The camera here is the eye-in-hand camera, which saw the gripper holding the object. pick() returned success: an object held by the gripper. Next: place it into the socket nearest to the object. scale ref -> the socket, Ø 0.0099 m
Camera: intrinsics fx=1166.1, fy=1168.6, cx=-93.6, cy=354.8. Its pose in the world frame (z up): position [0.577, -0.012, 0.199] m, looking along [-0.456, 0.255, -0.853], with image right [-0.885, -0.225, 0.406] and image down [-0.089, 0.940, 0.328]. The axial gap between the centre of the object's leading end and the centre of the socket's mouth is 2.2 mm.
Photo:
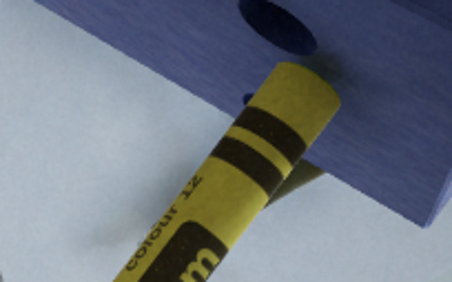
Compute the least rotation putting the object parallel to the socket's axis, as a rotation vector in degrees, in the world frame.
[2, -1, -1]

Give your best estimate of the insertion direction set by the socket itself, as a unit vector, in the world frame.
[-0.44, -0.90, 0.00]

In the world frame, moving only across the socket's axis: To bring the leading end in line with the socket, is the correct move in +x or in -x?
+x

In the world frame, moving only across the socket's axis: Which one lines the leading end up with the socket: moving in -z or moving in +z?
-z

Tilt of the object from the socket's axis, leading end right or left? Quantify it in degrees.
1.0° right

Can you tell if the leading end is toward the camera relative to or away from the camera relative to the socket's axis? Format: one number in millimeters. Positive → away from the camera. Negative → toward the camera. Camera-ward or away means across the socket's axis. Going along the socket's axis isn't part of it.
2.2

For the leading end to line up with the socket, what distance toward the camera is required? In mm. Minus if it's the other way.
2.2

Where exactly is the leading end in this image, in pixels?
(310, 82)

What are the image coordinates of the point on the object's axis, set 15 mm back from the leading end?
(224, 195)

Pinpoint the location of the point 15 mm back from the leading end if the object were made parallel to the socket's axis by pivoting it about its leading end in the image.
(227, 195)

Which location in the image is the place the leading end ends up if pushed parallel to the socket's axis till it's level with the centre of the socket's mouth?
(322, 66)
